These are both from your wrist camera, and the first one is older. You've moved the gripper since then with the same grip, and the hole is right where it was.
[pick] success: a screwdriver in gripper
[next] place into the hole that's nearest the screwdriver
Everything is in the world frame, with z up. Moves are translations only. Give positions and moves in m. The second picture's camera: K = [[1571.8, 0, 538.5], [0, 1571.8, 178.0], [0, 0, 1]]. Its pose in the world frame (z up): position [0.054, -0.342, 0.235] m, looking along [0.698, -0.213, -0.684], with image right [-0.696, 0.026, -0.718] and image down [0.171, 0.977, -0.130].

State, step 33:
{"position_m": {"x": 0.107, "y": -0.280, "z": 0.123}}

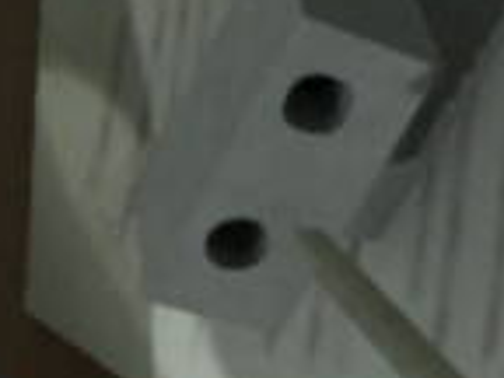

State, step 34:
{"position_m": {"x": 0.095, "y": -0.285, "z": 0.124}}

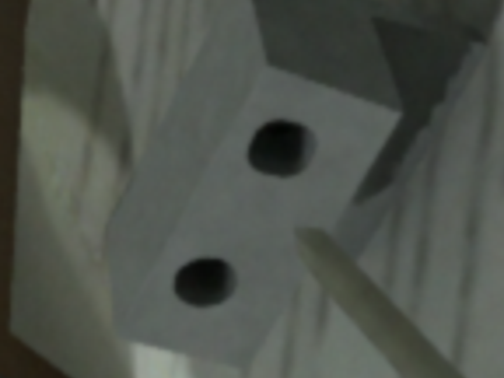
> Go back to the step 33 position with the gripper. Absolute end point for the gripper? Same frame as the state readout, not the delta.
{"x": 0.107, "y": -0.280, "z": 0.123}
